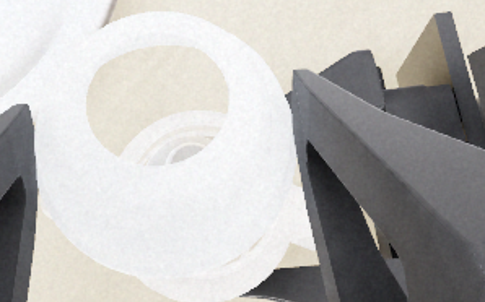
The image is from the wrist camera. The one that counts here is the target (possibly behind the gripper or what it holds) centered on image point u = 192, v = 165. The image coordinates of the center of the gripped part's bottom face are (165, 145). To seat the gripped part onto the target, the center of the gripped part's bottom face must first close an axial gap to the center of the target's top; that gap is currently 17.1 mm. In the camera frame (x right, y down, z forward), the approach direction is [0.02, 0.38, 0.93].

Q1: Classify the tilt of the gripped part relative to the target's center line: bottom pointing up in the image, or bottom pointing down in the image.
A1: down
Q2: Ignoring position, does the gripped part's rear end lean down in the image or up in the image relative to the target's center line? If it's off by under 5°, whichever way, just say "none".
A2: up
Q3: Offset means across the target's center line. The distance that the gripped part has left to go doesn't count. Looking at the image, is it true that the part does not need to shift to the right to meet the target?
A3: No
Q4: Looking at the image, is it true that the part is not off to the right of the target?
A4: Yes
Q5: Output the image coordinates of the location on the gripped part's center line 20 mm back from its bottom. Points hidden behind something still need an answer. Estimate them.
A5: (158, 104)
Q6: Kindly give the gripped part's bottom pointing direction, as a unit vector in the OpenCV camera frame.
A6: [0.05, 0.51, 0.86]
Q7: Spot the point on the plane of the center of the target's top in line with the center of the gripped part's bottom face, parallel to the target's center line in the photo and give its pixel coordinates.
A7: (167, 163)
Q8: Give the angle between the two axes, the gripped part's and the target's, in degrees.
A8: 9°
